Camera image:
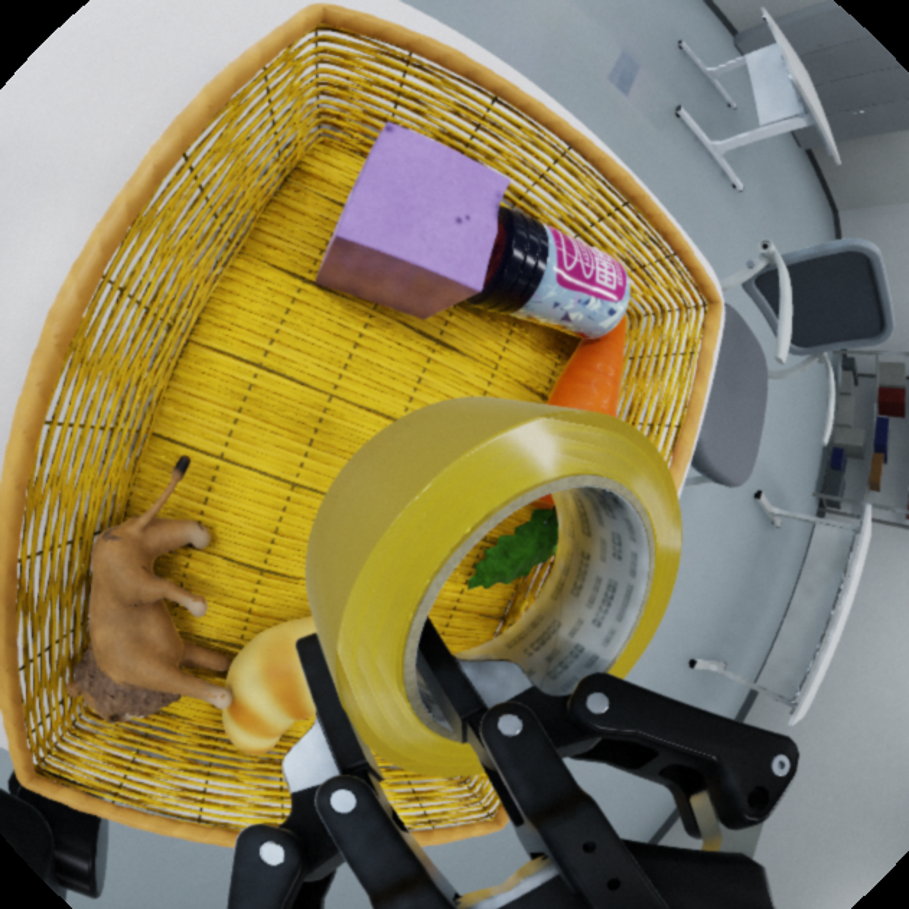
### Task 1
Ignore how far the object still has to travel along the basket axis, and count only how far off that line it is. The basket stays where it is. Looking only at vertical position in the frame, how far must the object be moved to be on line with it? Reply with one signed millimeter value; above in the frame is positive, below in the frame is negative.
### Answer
+15 mm

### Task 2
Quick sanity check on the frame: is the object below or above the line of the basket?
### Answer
Below

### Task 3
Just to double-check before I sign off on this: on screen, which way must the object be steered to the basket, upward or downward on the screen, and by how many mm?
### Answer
Upward, 15 mm

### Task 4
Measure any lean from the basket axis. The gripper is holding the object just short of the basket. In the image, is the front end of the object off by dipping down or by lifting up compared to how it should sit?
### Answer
up

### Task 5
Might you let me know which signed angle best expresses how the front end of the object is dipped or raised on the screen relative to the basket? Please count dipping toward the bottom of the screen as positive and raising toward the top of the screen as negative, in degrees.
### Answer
-5°

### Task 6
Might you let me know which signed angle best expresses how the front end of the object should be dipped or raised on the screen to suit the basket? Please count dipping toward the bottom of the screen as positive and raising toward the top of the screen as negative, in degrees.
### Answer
+5°

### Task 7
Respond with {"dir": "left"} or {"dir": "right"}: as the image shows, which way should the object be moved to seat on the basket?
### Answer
{"dir": "left"}

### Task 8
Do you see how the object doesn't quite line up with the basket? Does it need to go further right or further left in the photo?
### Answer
It needs to go further left.
